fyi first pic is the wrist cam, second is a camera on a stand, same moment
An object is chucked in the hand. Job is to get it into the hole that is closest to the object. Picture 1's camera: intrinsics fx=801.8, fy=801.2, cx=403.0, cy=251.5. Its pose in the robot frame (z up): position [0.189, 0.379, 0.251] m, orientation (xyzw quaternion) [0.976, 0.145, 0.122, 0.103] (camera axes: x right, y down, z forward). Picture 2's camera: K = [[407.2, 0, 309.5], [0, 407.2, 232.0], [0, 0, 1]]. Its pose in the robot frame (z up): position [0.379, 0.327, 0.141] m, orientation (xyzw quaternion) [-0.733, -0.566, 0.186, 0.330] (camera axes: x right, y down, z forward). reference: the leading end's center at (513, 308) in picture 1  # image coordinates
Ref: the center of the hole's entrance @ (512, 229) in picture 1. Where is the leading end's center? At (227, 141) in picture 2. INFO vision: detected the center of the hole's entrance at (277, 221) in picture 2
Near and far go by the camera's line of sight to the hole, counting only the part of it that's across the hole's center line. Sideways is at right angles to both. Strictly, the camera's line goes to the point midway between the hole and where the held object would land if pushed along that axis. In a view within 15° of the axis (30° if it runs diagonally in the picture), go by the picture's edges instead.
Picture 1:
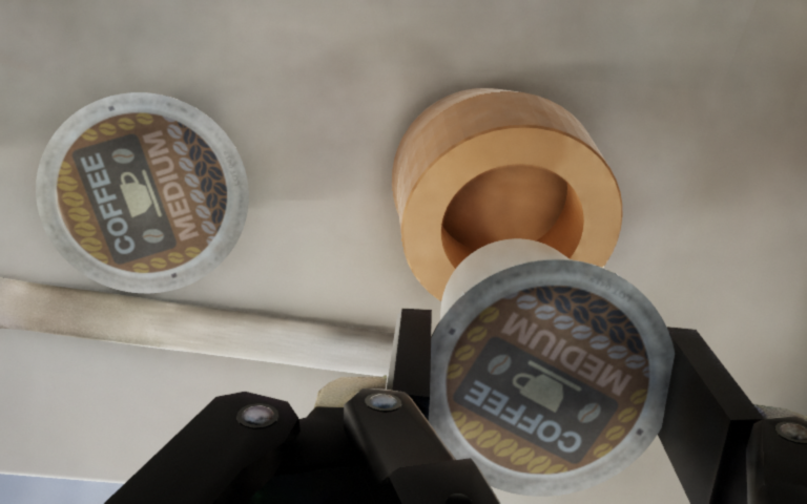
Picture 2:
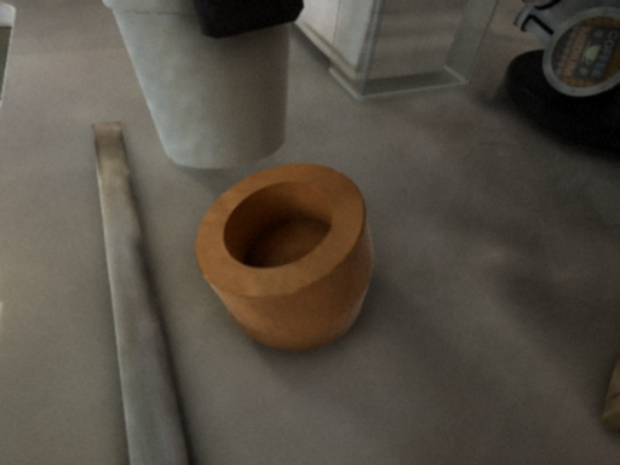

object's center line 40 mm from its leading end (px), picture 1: (544, 372)
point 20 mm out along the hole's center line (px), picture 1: (525, 266)
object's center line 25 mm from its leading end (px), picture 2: (213, 54)
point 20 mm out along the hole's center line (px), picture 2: (259, 180)
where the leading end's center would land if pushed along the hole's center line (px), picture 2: (263, 217)
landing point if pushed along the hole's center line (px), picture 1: (492, 237)
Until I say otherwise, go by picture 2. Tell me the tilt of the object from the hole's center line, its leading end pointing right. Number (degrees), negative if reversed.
-15.3
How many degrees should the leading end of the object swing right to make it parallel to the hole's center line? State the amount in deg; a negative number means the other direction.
15.3
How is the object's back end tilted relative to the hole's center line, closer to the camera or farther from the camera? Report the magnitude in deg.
farther, 6.4 degrees
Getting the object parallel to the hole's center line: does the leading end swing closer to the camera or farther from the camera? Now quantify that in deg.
farther, 6.4 degrees
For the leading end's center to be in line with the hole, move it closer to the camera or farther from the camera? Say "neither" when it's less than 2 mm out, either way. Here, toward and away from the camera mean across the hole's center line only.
closer
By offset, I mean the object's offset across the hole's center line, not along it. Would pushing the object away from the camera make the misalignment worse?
Yes
